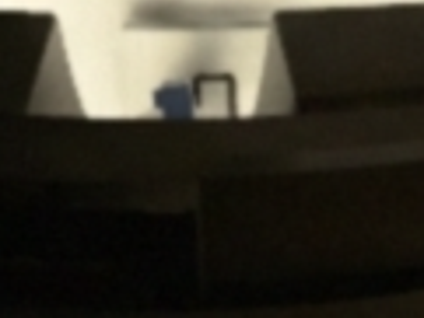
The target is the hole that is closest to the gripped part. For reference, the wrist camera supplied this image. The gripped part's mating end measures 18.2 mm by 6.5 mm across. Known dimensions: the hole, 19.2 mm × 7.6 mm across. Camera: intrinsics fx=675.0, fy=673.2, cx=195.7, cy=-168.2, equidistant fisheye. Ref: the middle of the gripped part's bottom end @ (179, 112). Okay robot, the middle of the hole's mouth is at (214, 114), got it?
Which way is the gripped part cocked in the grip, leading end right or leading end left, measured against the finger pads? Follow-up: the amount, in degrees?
Unclear from this view: somewhere between 26 degrees left and 24 degrees right. A closer look or another angle would help.

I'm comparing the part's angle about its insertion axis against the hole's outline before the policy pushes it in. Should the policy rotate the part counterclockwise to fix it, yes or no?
No.

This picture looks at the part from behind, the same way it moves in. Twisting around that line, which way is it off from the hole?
Counterclockwise.

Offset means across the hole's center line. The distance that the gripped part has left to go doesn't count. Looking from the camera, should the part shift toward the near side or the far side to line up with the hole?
Far side

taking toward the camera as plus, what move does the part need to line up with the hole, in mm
-2.5 mm

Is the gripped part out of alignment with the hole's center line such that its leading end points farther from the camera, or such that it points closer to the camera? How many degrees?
Can't tell exactly from this view: probably between 2 degrees closer and 31 degrees farther. A closer look or another angle would help.
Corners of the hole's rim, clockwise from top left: (200, 81), (229, 81), (228, 145), (200, 146)
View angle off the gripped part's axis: 19 degrees
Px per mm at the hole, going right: 3.8

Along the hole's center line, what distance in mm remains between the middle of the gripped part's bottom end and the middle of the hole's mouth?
Unclear from this far: about 0 to 11 mm. A closer look would help.
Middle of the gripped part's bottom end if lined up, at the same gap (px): (215, 119)
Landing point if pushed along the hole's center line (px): (179, 107)
